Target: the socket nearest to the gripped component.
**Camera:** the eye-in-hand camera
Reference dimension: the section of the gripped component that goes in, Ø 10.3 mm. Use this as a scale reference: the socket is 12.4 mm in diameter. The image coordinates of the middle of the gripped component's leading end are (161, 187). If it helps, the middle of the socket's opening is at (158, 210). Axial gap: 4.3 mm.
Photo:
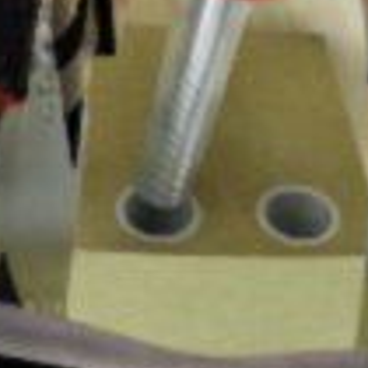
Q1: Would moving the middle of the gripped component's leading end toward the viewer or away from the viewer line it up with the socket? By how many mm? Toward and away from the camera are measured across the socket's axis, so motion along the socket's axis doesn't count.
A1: Toward, 1.6 mm
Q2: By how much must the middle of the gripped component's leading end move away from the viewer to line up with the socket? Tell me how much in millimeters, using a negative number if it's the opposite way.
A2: -1.6
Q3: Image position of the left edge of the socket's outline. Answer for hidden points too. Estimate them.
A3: (123, 206)
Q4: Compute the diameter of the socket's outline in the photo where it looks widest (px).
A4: 70 px
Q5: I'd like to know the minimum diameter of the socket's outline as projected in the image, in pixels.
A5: 49 px
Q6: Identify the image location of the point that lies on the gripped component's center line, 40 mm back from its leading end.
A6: (212, 7)
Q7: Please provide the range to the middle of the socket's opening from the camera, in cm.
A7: 15.4 cm
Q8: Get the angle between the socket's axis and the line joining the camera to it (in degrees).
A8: 44 degrees
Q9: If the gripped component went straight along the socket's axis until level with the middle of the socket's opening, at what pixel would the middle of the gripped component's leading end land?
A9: (159, 204)
